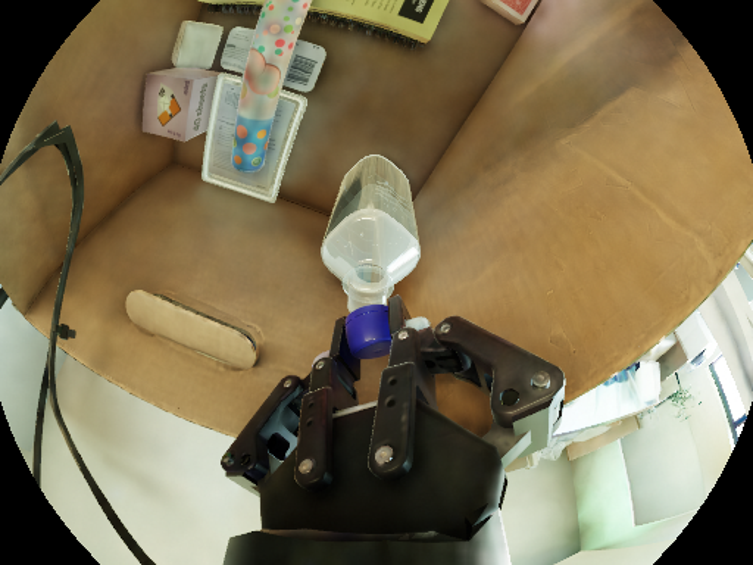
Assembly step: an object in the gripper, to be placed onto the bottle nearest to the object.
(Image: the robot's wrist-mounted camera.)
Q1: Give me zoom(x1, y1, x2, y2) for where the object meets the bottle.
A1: zoom(290, 230, 440, 380)
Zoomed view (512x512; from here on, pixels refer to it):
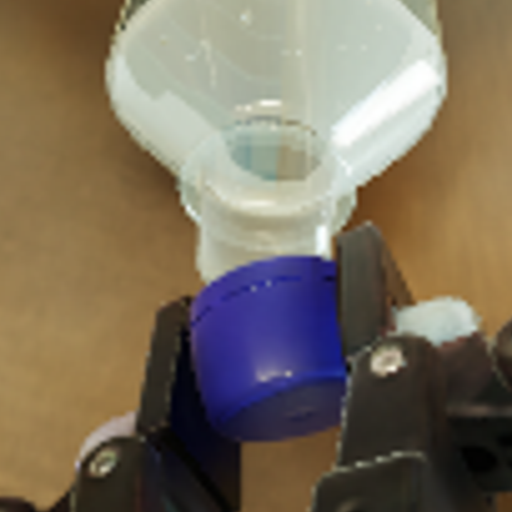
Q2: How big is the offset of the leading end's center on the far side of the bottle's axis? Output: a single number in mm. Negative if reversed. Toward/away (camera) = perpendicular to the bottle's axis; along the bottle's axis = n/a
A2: 0.0
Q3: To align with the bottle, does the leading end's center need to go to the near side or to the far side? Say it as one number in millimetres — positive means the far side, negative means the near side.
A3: 0.0
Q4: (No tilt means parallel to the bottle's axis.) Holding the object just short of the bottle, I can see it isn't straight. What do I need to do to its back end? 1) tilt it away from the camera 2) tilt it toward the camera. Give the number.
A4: 2
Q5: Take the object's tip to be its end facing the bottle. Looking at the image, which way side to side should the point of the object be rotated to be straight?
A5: Right
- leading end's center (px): [271, 295]
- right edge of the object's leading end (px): [352, 280]
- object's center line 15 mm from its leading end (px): [291, 376]
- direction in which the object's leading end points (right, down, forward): [-0.23, -0.81, 0.53]
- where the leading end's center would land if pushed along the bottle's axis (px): [272, 267]
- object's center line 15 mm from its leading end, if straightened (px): [267, 369]
